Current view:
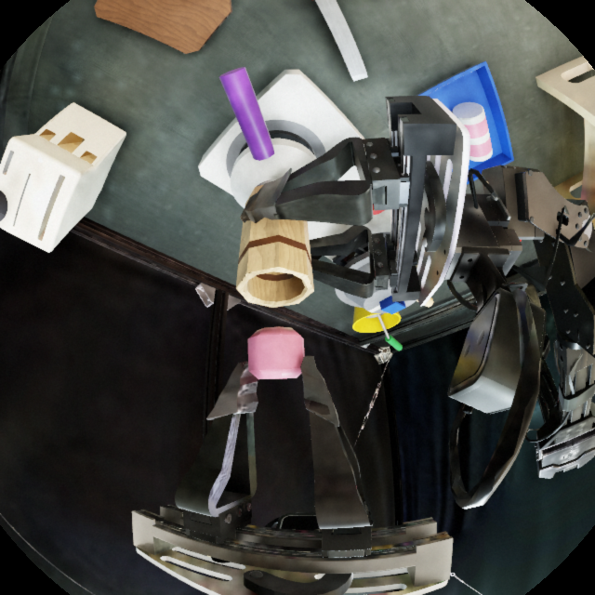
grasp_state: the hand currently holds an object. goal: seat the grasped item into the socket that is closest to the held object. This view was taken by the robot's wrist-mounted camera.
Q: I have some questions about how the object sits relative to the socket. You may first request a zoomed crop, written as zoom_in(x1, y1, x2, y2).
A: zoom_in(160, 220, 370, 430)
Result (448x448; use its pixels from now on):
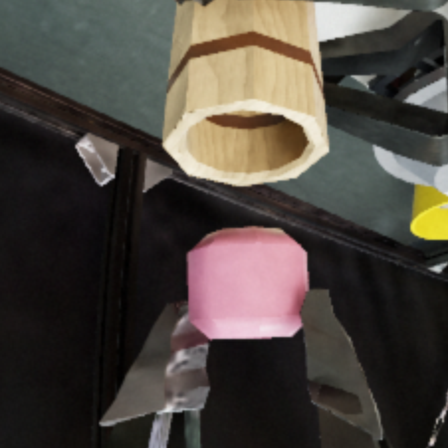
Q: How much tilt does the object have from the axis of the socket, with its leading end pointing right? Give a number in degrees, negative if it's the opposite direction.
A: -1
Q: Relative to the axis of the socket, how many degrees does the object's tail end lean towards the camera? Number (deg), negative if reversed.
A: -11
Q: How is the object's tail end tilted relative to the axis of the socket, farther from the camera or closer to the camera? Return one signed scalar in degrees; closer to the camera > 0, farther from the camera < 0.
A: -11
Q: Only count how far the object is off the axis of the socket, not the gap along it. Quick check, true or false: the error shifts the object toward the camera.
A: True
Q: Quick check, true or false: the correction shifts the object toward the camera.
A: False
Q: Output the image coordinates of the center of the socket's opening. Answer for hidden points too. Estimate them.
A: (246, 148)
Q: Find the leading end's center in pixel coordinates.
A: (247, 234)
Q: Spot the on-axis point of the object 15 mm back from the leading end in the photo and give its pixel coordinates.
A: (249, 296)
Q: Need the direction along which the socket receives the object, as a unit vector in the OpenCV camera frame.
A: [-0.05, -0.87, 0.49]
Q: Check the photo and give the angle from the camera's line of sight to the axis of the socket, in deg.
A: 59
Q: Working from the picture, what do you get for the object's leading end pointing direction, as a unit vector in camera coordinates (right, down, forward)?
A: [-0.05, -0.95, 0.31]
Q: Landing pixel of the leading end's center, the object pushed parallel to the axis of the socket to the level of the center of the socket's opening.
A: (246, 143)
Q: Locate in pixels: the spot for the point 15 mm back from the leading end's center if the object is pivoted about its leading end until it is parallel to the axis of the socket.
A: (248, 294)
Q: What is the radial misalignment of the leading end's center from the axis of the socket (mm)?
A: 2.9
